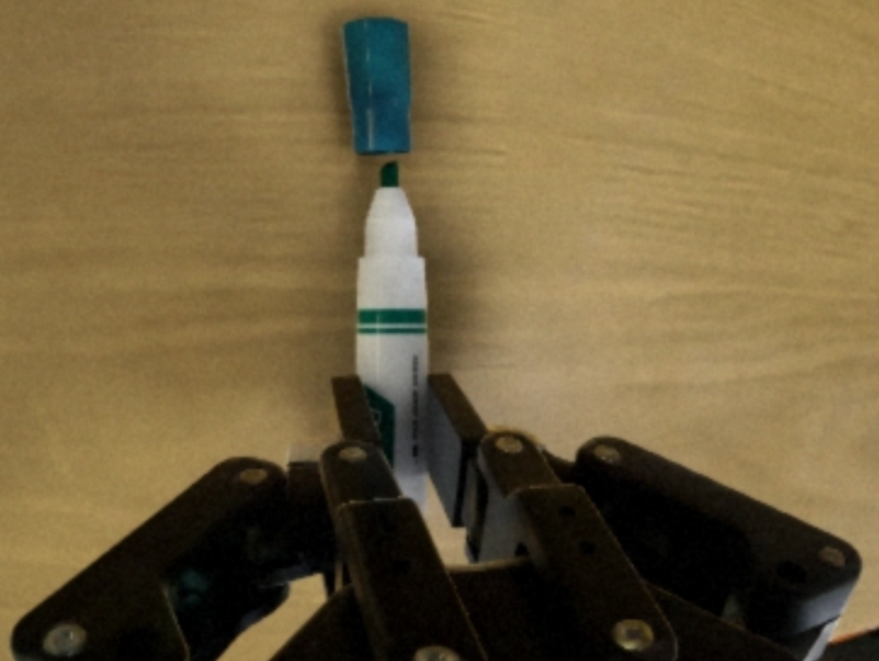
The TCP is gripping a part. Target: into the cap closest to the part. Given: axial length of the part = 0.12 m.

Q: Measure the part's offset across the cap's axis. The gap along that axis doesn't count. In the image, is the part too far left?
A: No
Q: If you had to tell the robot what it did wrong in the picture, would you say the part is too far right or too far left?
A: I'd say it's too far right.
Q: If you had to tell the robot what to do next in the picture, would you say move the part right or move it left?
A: I'd say move it left.
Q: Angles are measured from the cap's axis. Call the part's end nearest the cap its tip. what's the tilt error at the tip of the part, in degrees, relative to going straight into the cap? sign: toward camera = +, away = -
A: -10°
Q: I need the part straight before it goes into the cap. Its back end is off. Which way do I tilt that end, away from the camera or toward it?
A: Away from the camera.
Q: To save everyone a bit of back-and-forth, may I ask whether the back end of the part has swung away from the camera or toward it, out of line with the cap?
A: Toward
